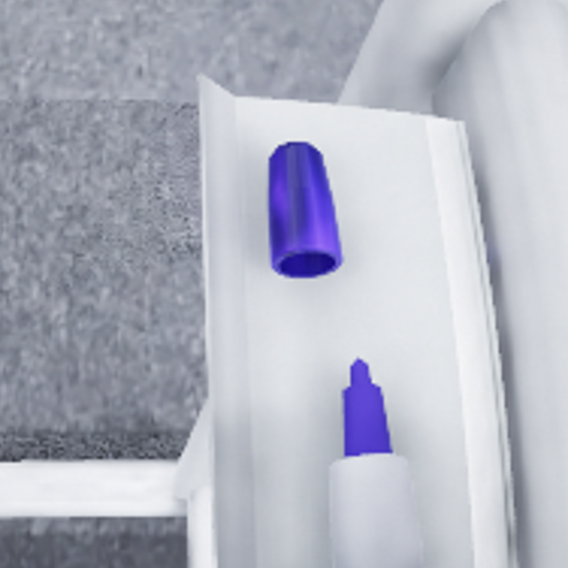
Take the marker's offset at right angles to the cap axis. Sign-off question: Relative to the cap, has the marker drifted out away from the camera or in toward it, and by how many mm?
Out away from the camera, 3 mm
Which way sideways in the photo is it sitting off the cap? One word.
right
